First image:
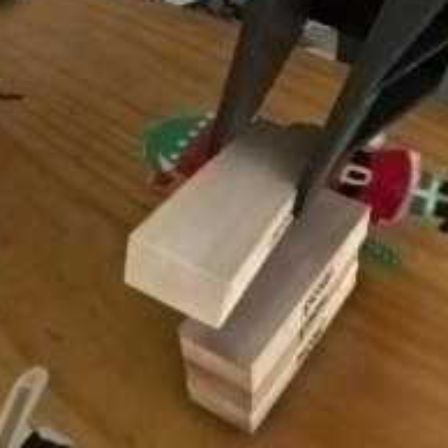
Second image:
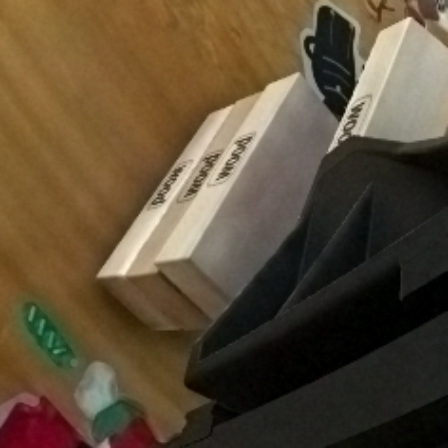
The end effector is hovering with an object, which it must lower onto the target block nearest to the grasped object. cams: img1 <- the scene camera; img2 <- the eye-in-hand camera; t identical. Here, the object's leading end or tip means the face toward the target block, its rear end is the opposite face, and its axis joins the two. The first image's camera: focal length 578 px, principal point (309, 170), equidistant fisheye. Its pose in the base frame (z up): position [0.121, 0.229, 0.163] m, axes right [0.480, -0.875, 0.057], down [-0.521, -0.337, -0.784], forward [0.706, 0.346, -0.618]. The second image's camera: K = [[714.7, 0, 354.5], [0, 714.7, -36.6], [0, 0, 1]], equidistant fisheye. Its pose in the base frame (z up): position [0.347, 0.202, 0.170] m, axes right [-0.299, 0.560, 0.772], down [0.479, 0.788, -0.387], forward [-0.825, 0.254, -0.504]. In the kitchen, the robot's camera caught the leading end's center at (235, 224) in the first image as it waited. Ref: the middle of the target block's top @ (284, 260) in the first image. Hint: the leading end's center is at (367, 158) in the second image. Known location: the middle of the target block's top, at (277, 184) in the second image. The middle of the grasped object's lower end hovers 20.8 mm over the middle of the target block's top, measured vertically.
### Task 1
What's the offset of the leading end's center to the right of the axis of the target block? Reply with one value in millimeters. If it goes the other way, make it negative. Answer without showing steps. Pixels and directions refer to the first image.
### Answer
-14
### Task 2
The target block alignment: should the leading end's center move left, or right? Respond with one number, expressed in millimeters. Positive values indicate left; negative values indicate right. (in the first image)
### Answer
-14
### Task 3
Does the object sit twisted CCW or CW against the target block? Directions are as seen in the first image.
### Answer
It sits twisted 10° CCW.
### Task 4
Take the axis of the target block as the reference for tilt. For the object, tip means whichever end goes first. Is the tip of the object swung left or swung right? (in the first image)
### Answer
It's swung left.
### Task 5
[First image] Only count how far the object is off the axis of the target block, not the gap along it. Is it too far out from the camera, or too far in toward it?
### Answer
Too far in toward the camera, 6 mm.
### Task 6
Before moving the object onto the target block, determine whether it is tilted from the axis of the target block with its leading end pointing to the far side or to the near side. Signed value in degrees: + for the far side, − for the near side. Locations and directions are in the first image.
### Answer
-7
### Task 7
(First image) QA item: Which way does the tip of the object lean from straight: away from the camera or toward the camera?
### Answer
The tip leans 7° toward the camera.
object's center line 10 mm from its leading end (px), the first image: (243, 194)
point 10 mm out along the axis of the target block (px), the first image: (285, 237)
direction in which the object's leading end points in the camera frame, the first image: [-0.29, 0.82, 0.49]
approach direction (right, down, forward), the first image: [-0.06, 0.78, 0.62]
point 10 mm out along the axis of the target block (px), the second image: (303, 176)
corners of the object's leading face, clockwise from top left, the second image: (379, 30), (435, 77), (353, 300), (280, 256)
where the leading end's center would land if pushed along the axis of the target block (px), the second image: (311, 174)
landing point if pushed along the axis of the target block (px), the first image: (237, 275)
